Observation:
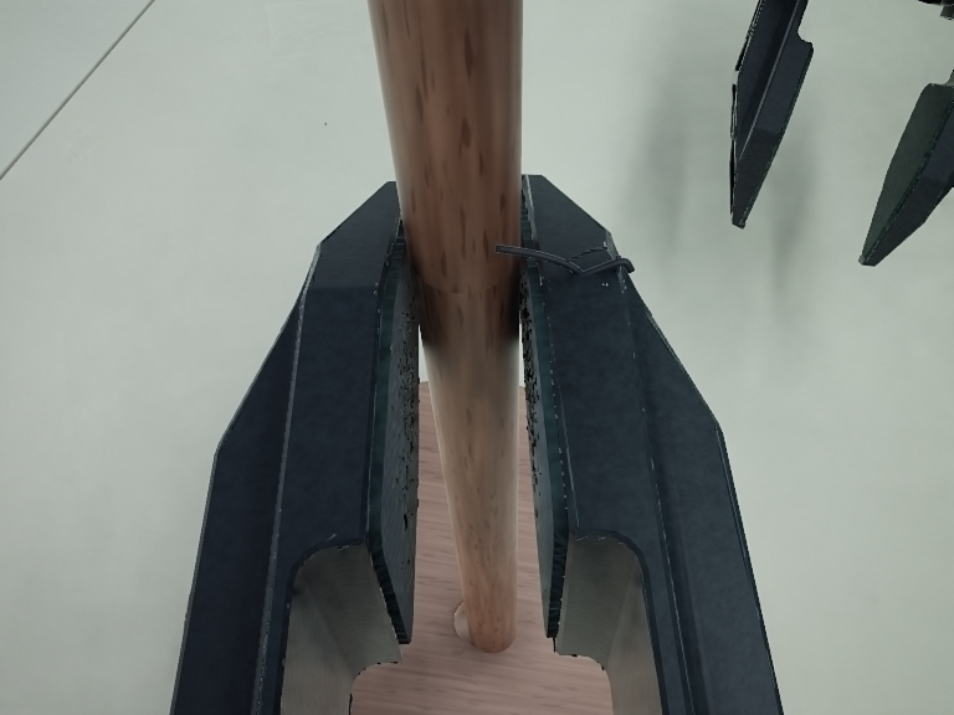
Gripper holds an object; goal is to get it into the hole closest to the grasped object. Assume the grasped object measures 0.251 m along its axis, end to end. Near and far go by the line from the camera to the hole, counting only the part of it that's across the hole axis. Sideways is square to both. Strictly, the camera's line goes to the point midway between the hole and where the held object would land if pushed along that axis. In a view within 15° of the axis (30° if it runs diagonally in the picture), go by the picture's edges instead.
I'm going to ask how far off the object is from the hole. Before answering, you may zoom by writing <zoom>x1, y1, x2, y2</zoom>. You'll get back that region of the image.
<zoom>390, 545, 560, 715</zoom>
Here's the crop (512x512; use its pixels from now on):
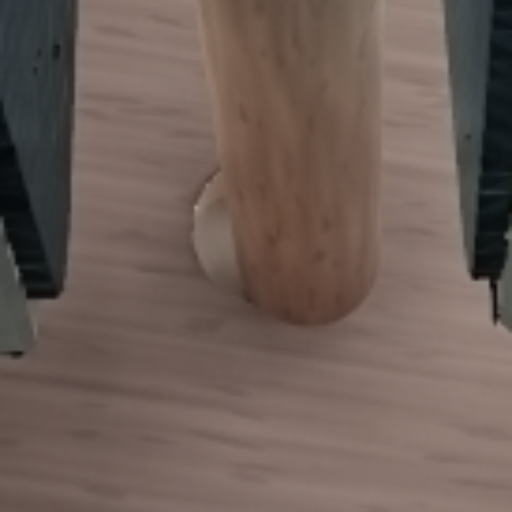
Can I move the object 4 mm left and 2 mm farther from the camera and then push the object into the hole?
Not yet. Tilt the object's top 8° right and 5° farther from the camera, pivoting on its bottom. Then make that move, and slide it straight in.
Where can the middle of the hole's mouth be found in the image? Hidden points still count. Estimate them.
(268, 227)
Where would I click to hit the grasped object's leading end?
(308, 254)
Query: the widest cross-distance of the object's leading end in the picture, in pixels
147
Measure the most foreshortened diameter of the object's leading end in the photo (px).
144
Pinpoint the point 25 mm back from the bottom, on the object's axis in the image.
(302, 165)
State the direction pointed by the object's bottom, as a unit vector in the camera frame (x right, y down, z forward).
[0.03, 0.52, 0.85]
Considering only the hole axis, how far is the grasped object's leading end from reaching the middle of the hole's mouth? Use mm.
4 mm
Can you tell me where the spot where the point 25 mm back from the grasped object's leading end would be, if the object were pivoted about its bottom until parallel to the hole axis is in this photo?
(355, 157)
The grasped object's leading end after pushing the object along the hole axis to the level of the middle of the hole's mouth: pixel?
(302, 268)
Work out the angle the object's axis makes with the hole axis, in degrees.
9
